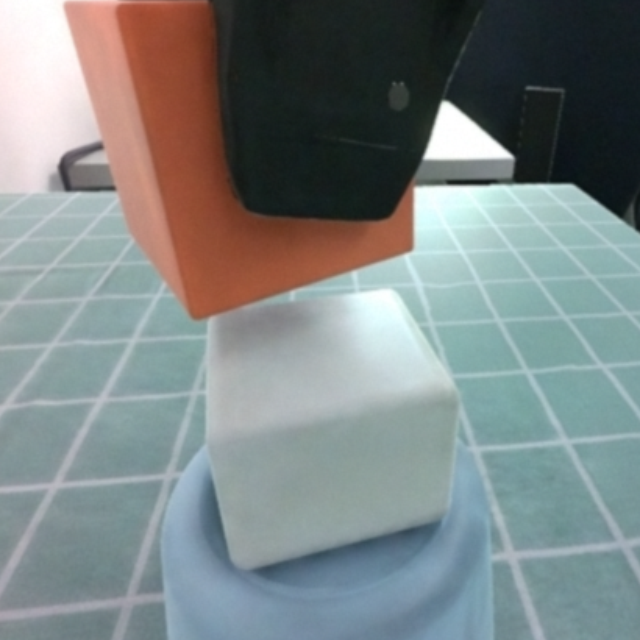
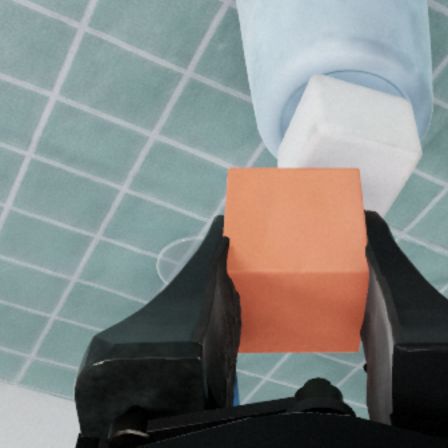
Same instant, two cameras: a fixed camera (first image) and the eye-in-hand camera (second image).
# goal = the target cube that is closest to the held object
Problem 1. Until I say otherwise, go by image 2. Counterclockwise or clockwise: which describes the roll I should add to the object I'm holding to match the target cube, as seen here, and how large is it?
Clockwise, 19°.

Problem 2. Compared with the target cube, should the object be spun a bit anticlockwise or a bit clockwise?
clockwise

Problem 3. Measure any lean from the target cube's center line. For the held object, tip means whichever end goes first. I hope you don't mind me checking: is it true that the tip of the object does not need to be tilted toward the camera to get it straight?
Yes

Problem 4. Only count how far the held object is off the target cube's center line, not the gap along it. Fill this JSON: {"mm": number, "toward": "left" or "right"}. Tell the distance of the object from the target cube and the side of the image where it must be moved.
{"mm": 16.5, "toward": "right"}

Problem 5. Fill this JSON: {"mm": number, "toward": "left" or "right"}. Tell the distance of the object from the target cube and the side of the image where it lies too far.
{"mm": 16.5, "toward": "left"}
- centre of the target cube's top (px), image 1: (322, 344)
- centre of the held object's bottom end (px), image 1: (267, 243)
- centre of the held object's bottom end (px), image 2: (293, 211)
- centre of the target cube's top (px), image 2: (349, 183)
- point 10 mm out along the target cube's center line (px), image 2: (351, 207)
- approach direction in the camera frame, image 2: [-0.02, -0.68, 0.73]
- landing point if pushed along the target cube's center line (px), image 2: (292, 184)
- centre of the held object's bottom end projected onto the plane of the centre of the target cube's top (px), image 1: (273, 300)

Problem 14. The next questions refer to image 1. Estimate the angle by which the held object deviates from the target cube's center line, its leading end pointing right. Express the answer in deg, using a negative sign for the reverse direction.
+2

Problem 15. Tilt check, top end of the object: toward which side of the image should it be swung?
Right

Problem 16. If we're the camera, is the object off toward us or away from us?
away from us

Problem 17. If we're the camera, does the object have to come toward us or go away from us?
toward us
